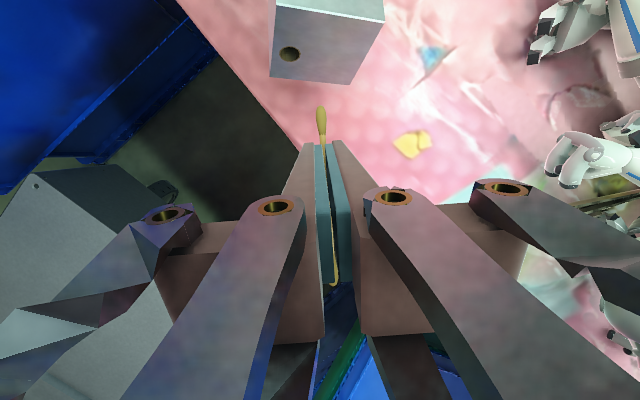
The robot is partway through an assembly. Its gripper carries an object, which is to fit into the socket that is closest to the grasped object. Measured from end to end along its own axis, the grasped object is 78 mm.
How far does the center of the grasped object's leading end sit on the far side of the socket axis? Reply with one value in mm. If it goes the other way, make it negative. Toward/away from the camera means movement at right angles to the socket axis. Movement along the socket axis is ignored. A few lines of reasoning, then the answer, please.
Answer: Leading end at (320, 105), socket at (289, 54)
Gap along the axis ≈ 23.3 mm
Pushed straight in, it lands at (317, 59)
Its miss has a component of 6.3 px to the far side
Scale that way ≈ 1.62 px/mm
Offset = 6.3 / 1.62 = 3.9 mm
Answer: 3.9

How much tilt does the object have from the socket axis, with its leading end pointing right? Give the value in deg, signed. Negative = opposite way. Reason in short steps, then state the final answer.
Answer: Leading end at (320, 105)
50 mm back along its center line: (328, 219)
If it were straight, that would be at (327, 218)
The difference has a component of 1.8 px right
At about 2.41 px/mm, that's 1.8 / 2.41 = 0.7 mm
Its back end leans asin(0.7 / 50) = 1° that way, so its leading end points left
Answer: -1

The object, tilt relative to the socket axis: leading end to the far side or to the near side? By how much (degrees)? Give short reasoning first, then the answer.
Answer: If it were straight, the object would be seen about 59° from end-on
It's seen about 66° from end-on
Its back end leans 66 - 59 = 7° to the far side, so its leading end points to the near side
Answer: near side, 7°
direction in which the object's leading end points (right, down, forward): [-0.07, -0.99, 0.07]
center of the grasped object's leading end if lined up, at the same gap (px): (291, 102)
